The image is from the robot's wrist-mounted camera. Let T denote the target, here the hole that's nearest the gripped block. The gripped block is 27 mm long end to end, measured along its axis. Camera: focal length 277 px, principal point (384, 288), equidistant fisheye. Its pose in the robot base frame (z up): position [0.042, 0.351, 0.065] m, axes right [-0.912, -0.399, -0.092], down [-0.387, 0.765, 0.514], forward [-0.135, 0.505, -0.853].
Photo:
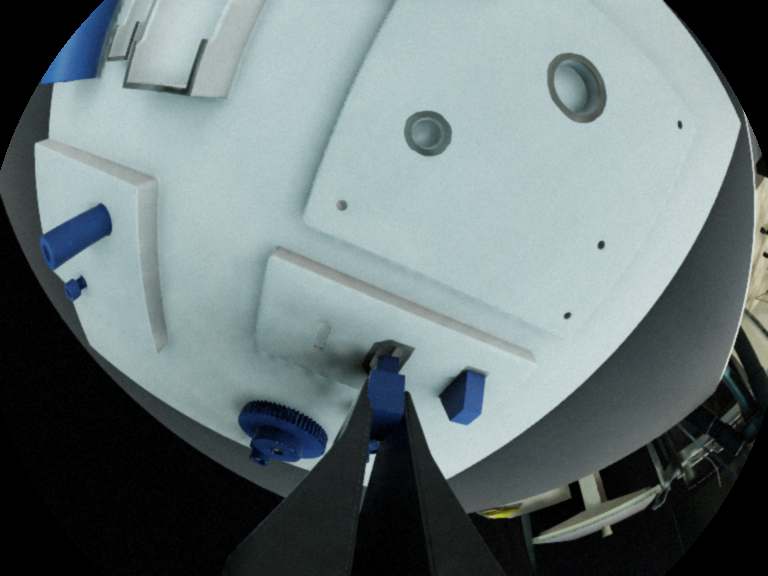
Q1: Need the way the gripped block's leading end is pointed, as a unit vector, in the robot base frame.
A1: [0.00, 0.01, -1.00]

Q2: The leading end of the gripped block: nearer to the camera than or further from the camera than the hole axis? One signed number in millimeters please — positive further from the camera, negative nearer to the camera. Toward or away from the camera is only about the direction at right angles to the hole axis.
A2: 1.9

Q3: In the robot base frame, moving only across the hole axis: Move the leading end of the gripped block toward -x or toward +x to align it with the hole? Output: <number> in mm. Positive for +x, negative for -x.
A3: 0.9

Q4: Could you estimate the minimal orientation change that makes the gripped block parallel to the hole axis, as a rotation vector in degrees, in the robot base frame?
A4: [-1, 0, 0]
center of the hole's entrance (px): (385, 361)
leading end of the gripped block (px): (384, 369)
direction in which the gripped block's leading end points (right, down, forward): [0.09, -0.50, 0.86]
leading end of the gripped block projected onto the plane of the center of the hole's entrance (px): (385, 364)
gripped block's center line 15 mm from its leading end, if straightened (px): (381, 399)
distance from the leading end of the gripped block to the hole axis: 2.0 mm
